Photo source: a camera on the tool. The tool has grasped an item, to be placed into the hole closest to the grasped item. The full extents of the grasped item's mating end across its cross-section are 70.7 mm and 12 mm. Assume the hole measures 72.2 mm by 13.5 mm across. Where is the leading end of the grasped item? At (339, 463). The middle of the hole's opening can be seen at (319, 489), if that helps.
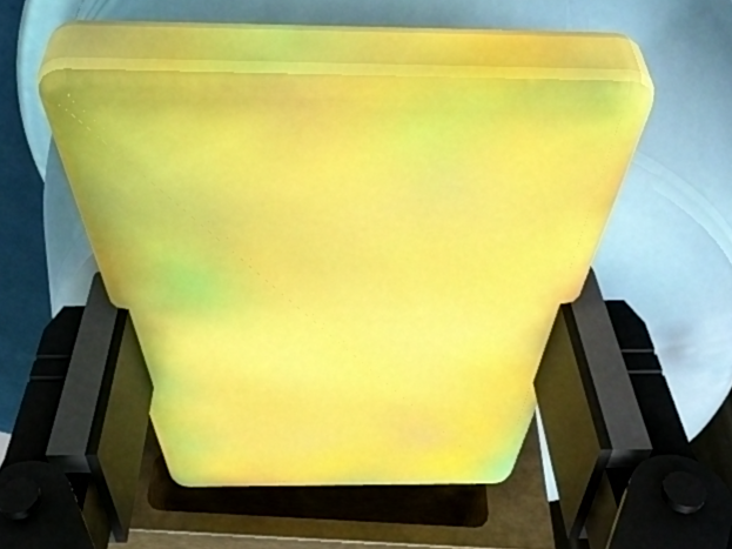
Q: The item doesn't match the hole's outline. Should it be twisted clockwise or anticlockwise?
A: clockwise

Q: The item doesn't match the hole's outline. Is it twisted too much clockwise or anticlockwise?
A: anticlockwise

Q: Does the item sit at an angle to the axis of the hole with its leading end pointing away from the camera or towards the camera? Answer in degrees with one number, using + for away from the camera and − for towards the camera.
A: 2

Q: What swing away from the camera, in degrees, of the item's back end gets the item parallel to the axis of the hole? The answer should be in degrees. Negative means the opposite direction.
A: 2

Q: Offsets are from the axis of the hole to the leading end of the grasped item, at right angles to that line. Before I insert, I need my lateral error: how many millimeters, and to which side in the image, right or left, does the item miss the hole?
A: 3.5 mm, right

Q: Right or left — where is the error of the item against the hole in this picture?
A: Right

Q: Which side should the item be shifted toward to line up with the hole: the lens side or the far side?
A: the lens side

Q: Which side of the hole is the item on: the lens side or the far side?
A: the far side

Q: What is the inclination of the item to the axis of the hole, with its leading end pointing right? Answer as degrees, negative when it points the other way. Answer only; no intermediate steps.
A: 3

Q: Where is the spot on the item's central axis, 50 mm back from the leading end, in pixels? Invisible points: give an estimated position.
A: (343, 326)

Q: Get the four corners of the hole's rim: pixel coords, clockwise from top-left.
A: (154, 452), (484, 470), (489, 528), (144, 509)

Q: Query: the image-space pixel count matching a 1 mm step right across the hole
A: 4.7

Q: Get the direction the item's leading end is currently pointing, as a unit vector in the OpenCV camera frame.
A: [0.00, 0.60, 0.80]

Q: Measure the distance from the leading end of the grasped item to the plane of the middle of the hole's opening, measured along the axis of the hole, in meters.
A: 0.0049 m

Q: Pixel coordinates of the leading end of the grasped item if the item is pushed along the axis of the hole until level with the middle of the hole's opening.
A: (337, 474)

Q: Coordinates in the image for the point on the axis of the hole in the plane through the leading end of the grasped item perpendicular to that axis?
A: (320, 478)

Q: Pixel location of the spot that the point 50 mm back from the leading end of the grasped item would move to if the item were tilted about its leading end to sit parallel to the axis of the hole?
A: (361, 319)

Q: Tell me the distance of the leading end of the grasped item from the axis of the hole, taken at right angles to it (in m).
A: 0.0054 m
